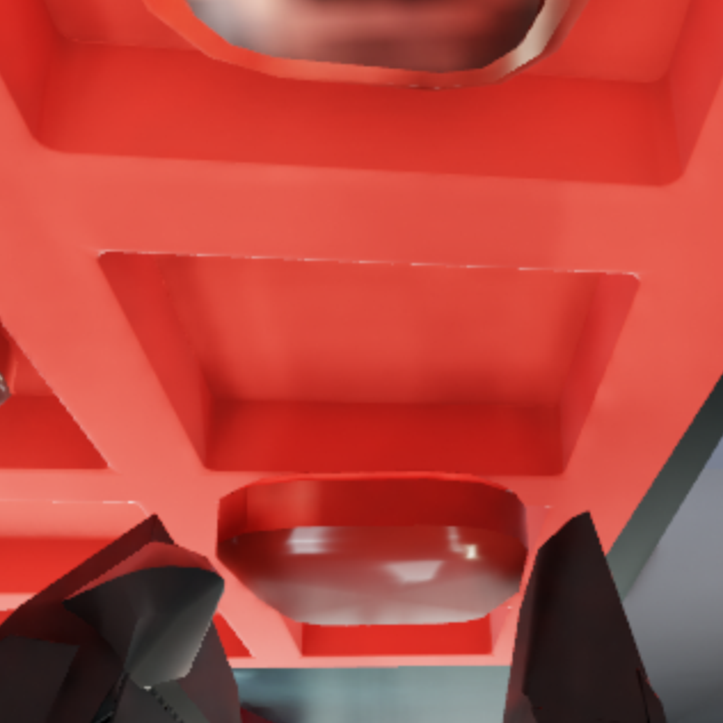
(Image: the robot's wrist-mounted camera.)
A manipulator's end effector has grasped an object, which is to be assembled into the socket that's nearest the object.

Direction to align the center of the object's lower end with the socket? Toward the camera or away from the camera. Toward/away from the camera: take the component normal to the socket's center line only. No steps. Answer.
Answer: Toward

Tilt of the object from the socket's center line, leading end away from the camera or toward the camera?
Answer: Toward

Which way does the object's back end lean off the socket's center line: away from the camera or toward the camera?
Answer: Away
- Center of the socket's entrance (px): (384, 393)
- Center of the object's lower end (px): (381, 517)
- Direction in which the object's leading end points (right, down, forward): [-0.03, -0.95, 0.31]
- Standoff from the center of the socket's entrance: 15.0 mm
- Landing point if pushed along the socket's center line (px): (382, 403)
